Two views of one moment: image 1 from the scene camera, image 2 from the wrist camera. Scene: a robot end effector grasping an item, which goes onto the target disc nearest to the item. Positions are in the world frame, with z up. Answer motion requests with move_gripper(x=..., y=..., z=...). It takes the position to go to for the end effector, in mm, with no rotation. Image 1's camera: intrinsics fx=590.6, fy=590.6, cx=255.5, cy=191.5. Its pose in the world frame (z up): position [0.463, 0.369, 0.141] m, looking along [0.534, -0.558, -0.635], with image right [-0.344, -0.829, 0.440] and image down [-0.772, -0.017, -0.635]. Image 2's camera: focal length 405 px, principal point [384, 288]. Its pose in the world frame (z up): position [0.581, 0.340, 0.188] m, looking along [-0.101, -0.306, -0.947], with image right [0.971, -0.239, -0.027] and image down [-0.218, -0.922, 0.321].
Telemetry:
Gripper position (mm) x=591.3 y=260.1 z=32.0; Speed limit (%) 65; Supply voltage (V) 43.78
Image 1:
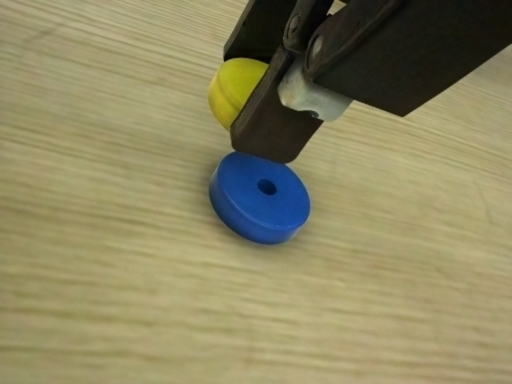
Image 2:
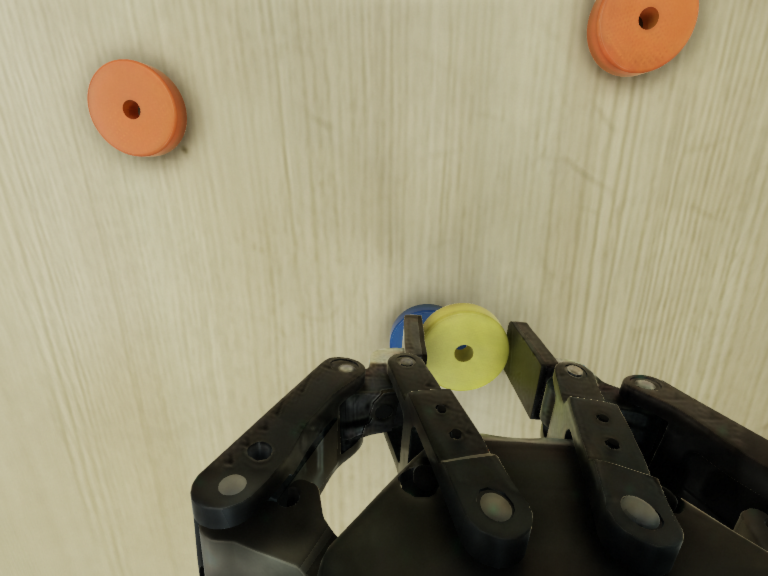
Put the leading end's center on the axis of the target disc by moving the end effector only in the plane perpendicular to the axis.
move_gripper(x=577.0, y=250.8, z=32.0)
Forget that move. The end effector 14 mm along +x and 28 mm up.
move_gripper(x=605.3, y=260.1, z=60.0)
